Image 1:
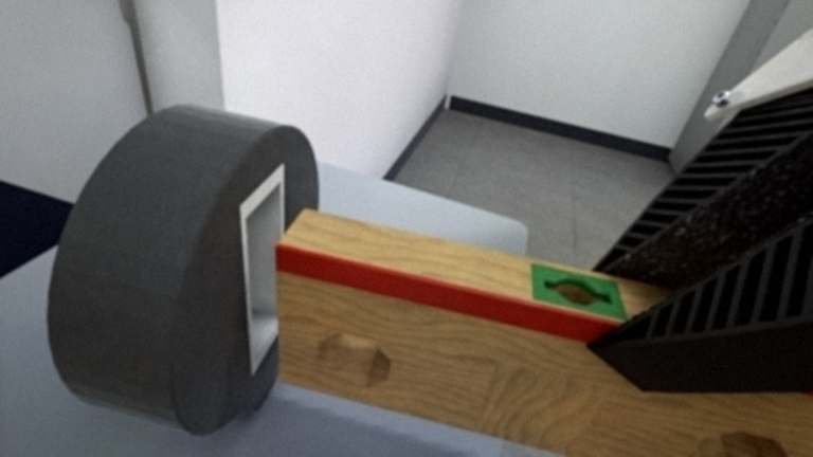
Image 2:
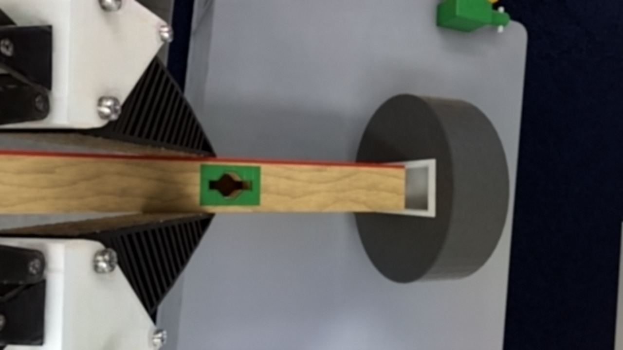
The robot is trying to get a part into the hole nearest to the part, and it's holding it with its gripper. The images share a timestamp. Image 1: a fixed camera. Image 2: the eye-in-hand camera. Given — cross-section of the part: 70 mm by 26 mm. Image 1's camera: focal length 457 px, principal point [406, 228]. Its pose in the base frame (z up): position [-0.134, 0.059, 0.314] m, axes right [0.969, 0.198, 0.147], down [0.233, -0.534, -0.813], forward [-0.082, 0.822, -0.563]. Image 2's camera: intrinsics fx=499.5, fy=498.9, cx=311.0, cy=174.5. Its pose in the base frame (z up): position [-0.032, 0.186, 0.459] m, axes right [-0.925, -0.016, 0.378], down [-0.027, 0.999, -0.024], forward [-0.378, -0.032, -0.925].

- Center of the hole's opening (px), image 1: [266, 276]
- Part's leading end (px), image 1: [291, 299]
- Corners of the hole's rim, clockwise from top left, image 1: [280, 180], [282, 316], [254, 362], [245, 218]
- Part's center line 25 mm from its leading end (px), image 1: [352, 314]
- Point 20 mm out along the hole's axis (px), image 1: [316, 288]
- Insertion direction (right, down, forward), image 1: [-0.97, -0.23, 0.08]
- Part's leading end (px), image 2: [373, 187]
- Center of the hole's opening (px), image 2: [394, 188]
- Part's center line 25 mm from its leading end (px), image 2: [337, 186]
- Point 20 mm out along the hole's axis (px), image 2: [366, 187]
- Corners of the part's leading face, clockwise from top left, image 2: [347, 168], [405, 165], [404, 211], [347, 205]
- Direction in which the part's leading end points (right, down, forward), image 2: [0.92, 0.02, 0.40]
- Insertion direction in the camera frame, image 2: [0.93, 0.03, 0.38]
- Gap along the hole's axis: 10 mm
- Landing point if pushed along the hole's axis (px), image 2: [387, 187]
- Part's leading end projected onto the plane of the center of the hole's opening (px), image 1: [267, 293]

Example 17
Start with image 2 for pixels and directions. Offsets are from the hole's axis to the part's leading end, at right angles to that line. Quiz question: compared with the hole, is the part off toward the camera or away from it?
Away from it

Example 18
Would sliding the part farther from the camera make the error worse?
Yes

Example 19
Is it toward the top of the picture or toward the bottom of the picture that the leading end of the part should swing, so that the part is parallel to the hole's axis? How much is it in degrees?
0.2° down

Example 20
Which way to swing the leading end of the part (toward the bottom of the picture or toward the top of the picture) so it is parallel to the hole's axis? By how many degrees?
0.2° down

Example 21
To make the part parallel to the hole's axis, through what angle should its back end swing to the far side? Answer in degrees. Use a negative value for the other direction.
1.2

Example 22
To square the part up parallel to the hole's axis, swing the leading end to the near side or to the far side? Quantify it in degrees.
1.2° to the near side

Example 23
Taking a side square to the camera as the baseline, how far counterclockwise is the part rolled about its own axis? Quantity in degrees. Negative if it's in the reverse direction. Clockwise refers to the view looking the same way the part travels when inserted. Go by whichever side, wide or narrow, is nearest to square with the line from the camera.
-0.2

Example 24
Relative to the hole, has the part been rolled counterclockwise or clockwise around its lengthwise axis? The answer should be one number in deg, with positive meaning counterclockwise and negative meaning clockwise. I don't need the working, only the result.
-0.8

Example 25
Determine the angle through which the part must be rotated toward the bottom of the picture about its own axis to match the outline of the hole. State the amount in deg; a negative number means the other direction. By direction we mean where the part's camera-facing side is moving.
-0.8

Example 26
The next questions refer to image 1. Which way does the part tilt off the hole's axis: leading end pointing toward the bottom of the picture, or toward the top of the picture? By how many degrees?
1.0° down
